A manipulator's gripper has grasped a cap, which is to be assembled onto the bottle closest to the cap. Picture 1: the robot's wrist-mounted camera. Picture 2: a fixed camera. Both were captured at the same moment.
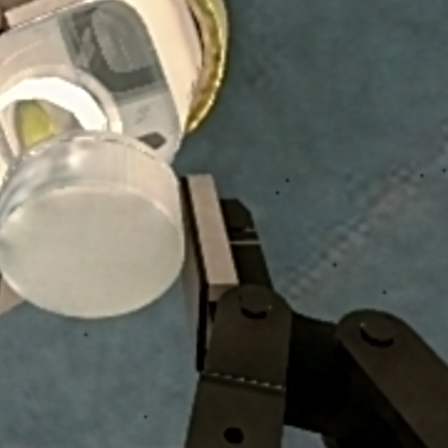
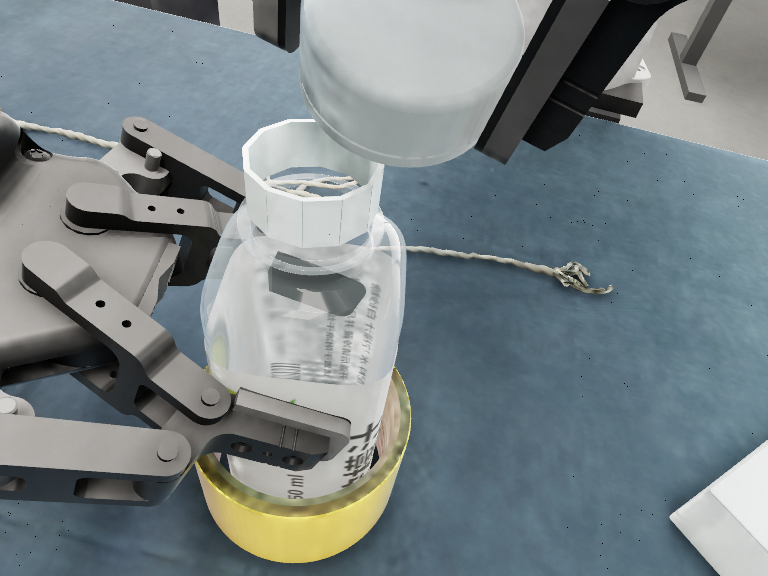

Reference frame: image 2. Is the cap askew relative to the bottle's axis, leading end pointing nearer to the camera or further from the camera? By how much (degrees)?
further, 21.6 deg
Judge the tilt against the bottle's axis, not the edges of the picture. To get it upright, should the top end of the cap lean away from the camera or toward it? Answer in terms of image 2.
away
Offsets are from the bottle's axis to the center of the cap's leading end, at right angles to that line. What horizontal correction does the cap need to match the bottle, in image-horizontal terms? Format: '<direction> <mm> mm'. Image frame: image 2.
left 17.6 mm
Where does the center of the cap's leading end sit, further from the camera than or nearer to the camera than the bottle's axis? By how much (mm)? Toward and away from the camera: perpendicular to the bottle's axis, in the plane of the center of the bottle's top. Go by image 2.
nearer, 8.4 mm
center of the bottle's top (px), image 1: (35, 154)
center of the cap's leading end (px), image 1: (88, 200)
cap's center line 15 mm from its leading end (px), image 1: (88, 247)
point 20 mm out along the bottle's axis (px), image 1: (14, 181)
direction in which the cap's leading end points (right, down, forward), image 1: [0.06, -0.61, 0.79]
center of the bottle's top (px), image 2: (313, 156)
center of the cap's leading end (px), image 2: (399, 81)
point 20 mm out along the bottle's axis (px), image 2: (316, 79)
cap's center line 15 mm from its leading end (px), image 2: (413, 24)
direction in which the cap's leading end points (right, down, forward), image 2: [-0.14, 0.34, 0.93]
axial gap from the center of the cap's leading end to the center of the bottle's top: 26.2 mm
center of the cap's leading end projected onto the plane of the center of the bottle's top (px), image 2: (384, 184)
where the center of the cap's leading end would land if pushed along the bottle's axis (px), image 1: (108, 162)
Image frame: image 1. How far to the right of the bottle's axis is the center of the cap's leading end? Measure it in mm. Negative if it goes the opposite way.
19.5
